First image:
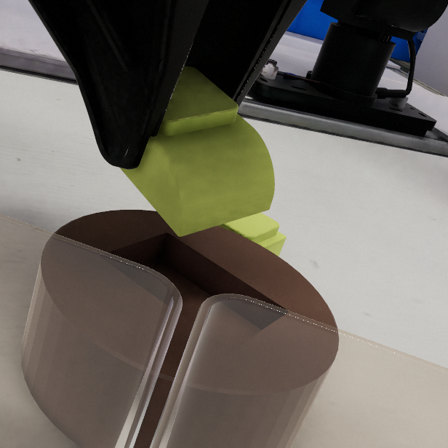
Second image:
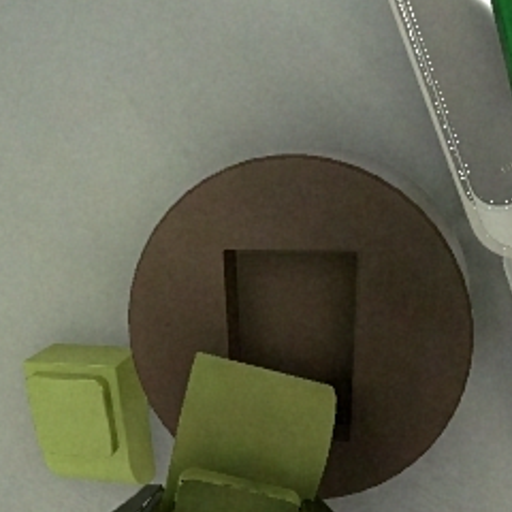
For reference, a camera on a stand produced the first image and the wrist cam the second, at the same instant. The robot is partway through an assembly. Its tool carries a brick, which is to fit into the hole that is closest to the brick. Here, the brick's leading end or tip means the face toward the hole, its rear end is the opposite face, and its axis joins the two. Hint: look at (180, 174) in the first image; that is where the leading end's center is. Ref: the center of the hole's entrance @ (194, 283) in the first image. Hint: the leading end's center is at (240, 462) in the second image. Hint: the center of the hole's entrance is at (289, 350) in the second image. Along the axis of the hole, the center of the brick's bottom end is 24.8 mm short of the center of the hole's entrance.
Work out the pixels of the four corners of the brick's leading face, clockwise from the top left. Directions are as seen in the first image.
(96, 141), (182, 125), (270, 210), (178, 238)
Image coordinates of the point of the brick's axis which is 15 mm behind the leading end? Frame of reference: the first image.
(189, 132)
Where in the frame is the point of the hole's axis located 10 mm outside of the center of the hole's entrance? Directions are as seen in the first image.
(204, 255)
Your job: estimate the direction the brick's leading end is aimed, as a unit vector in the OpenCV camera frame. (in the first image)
[-0.17, 0.77, 0.62]
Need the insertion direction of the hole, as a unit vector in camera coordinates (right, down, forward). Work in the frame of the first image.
[-0.29, 0.86, 0.41]
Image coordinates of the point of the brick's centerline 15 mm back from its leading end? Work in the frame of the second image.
(238, 490)
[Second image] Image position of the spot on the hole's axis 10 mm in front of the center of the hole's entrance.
(280, 363)
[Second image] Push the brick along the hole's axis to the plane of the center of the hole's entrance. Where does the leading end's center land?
(265, 420)
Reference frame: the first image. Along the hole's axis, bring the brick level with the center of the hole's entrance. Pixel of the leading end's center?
(158, 244)
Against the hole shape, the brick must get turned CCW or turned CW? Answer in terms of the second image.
CCW
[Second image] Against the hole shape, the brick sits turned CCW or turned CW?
CW
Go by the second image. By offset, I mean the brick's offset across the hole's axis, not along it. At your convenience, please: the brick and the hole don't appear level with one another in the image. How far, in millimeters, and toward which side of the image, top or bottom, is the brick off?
Toward the bottom, 20.4 mm
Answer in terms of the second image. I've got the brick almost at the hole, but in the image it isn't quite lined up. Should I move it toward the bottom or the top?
top
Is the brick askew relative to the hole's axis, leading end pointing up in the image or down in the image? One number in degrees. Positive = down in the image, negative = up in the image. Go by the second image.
3
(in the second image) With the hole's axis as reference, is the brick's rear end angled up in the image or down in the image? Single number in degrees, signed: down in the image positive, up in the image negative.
-3
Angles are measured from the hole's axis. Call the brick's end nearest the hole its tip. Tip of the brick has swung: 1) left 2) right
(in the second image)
1
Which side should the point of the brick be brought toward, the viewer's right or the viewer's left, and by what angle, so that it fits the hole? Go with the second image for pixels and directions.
The viewer's right, 14°
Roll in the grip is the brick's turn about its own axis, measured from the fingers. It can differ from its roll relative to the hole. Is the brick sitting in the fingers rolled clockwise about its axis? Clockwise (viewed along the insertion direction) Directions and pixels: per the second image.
Yes
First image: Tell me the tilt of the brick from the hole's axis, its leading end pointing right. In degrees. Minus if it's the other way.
5
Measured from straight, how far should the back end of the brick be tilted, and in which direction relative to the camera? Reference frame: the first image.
14°, away from the camera
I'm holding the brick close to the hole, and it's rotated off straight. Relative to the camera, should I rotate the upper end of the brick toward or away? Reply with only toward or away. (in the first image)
away
